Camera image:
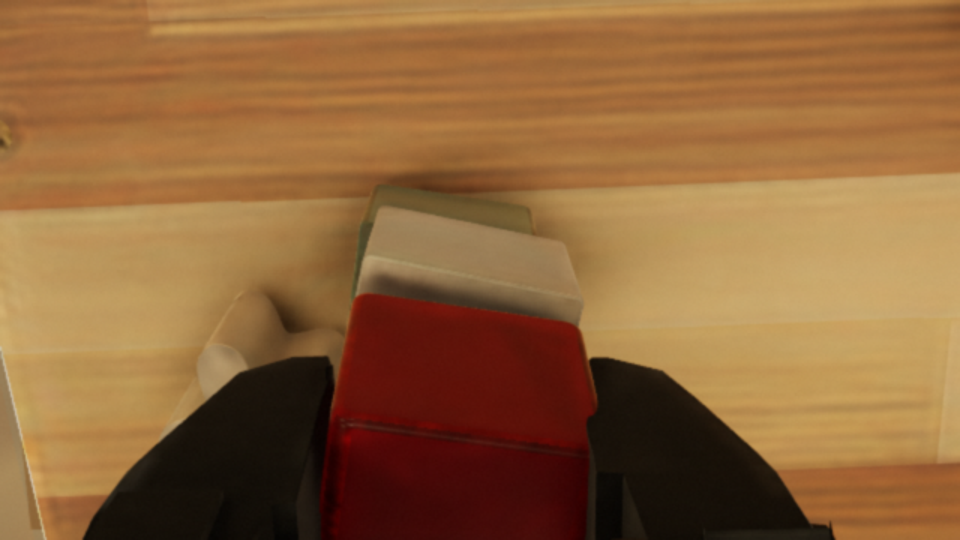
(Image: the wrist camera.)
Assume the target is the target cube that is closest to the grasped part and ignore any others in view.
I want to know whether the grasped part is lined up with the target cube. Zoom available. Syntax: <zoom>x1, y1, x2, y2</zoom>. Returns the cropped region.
<zoom>240, 20, 760, 540</zoom>
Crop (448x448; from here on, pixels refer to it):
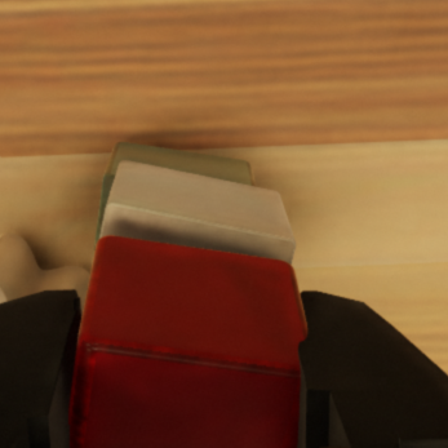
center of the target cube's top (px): (183, 308)
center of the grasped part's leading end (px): (181, 330)
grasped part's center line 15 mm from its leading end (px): (180, 388)
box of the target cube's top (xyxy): [71, 201, 299, 407]
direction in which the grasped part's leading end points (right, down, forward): [-0.01, -0.43, 0.90]
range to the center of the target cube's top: 14.6 cm
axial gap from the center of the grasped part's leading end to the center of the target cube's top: 4.3 mm
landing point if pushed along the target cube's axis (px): (182, 318)
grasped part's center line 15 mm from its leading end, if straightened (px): (180, 376)

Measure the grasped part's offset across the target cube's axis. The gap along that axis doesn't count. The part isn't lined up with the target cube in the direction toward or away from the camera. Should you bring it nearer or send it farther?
Nearer

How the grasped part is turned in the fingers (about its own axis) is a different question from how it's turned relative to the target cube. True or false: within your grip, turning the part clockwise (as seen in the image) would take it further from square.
True

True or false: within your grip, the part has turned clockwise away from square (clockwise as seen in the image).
True

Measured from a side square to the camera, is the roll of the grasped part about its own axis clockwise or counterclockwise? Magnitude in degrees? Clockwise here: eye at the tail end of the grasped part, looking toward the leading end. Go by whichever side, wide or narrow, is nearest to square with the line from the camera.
8° clockwise

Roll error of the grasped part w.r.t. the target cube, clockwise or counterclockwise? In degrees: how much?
3° counterclockwise

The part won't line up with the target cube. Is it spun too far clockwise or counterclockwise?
It's spun 3° too far counterclockwise.

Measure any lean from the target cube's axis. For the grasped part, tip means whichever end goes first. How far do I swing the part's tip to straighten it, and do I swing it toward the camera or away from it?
8°, away from the camera

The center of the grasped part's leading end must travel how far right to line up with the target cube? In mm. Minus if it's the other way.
0.1
